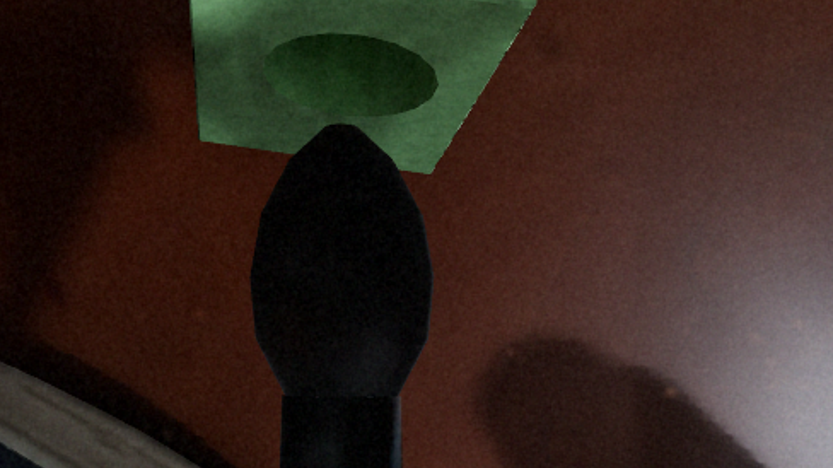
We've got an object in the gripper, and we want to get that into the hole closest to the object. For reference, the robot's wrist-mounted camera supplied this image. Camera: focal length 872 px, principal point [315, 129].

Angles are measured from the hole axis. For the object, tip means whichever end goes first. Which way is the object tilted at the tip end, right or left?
Left

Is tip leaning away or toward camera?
toward

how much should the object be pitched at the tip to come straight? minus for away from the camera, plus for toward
-8°
